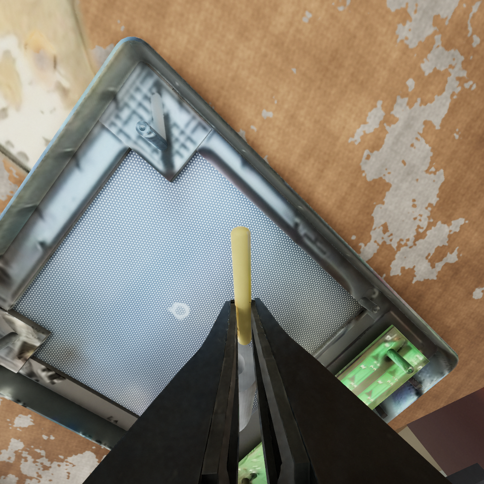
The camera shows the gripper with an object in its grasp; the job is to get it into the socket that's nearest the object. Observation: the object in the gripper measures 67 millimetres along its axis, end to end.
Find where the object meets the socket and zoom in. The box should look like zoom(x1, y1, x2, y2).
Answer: zoom(170, 290, 280, 400)
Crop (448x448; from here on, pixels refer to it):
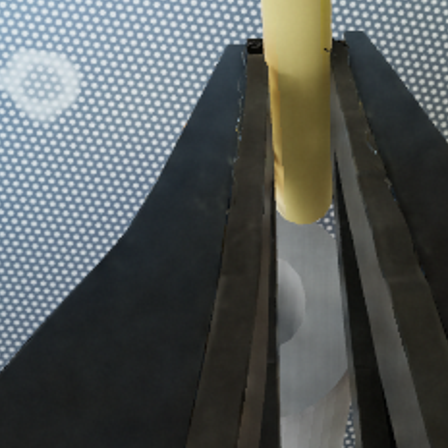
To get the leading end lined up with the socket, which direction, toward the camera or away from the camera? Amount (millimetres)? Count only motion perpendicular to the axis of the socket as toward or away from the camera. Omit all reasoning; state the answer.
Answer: 3.5 mm toward
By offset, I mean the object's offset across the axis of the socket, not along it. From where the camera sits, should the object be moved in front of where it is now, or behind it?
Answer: in front
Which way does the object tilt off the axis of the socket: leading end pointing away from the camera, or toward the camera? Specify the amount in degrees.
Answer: 1° away
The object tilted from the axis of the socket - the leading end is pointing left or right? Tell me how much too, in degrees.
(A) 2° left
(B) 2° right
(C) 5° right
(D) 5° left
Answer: C
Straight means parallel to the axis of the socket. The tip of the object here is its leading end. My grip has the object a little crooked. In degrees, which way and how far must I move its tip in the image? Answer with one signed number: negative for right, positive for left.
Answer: 5°
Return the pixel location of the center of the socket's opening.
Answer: (261, 299)
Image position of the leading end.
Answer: (303, 205)
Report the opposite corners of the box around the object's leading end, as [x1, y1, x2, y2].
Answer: [276, 181, 330, 231]
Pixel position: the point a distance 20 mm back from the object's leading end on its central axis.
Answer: (299, 100)
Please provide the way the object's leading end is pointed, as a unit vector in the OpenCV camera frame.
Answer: [0.03, 0.90, 0.44]
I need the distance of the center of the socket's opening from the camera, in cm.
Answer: 12.5 cm
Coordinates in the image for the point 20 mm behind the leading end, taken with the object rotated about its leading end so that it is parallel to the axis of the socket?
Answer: (314, 98)
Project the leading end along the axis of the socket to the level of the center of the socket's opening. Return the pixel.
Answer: (295, 277)
